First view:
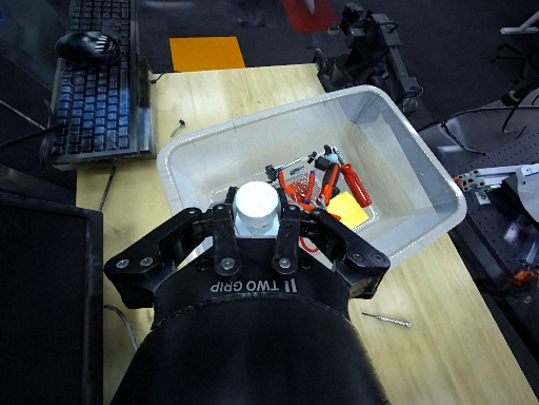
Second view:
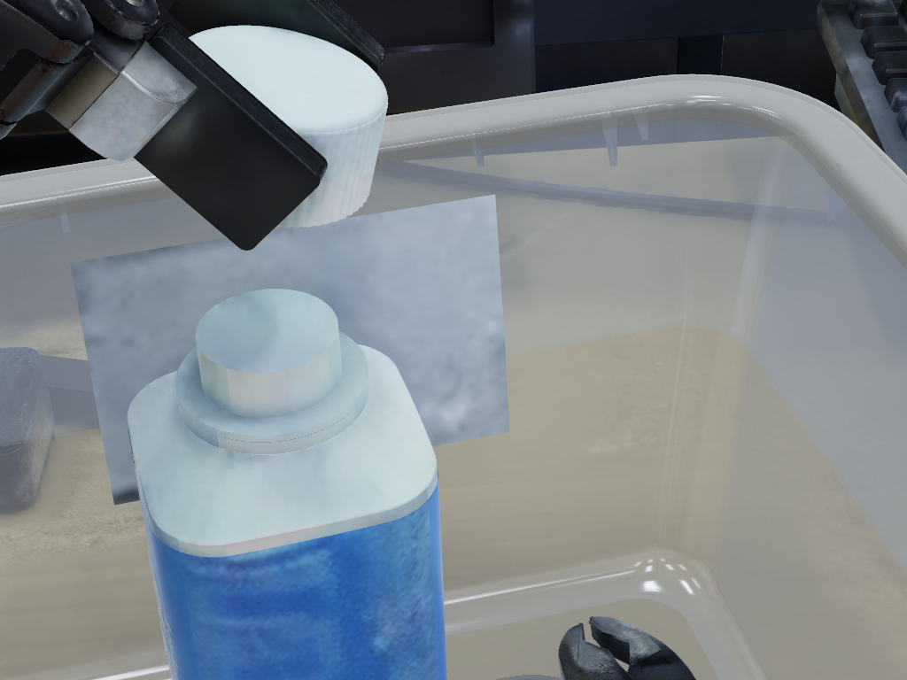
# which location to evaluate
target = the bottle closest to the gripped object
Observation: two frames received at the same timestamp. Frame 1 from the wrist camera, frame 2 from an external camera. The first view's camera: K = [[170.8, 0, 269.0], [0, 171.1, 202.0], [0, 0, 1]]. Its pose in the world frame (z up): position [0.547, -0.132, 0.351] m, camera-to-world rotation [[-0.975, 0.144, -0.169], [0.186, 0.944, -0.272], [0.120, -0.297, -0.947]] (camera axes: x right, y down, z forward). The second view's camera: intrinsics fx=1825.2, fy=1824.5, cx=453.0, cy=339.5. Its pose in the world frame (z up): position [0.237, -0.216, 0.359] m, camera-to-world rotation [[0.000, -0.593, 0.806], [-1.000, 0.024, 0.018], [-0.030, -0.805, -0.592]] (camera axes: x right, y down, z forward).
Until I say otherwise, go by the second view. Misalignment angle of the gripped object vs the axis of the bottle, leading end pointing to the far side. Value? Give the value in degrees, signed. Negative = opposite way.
-0.2
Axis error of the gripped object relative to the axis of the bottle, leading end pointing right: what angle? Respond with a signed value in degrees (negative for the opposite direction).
-14.6
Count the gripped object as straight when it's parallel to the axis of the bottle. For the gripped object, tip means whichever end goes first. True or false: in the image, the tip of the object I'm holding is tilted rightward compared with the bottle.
False
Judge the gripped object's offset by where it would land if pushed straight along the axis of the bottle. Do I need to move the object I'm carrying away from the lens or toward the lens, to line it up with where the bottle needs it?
I need to move it toward the lens.
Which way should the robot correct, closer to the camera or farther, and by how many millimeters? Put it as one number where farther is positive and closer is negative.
-4 mm
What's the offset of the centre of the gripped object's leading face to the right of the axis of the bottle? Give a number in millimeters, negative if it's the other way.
3
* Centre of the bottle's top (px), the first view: (259, 217)
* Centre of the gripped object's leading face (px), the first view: (257, 208)
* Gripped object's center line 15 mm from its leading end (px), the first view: (256, 200)
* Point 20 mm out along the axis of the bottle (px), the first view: (260, 213)
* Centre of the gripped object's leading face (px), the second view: (262, 170)
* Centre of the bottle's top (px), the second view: (266, 329)
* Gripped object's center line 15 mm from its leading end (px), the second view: (276, 99)
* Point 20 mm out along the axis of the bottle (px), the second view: (257, 244)
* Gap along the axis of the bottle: 34 mm
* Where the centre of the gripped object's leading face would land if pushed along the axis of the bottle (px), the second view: (278, 316)
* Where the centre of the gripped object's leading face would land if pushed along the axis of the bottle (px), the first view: (255, 216)
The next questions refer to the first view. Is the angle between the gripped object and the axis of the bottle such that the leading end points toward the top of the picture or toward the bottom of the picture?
Down
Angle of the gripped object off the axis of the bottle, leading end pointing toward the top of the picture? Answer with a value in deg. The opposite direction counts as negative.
-13.7
